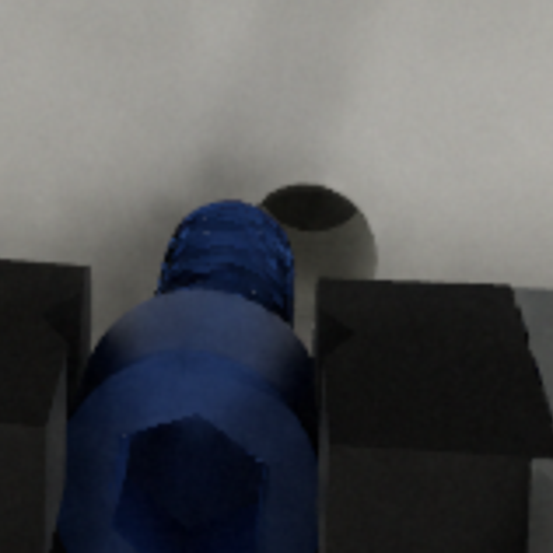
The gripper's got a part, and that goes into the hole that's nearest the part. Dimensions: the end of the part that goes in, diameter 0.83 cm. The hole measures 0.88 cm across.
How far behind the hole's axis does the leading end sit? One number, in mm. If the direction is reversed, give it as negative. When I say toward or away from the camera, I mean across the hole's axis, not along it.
-1
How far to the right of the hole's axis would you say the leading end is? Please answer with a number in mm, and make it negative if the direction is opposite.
-5
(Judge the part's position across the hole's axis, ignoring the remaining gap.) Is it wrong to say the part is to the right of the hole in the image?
Yes
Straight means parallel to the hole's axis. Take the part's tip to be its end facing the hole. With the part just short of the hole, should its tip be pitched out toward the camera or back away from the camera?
Out toward the camera
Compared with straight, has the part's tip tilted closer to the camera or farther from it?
Farther from the camera.
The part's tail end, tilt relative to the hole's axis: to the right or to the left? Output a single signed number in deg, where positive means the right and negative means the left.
-0.5
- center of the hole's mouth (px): (306, 253)
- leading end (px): (230, 263)
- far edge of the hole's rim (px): (299, 321)
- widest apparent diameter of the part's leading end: 135 px
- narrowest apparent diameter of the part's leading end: 126 px
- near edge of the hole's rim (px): (313, 186)
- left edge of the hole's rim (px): (239, 244)
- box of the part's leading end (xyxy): [166, 196, 294, 329]
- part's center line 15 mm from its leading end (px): (210, 366)
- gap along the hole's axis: 4 mm
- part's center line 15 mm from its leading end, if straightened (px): (211, 385)
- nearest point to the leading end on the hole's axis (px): (305, 284)
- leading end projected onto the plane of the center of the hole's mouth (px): (235, 233)
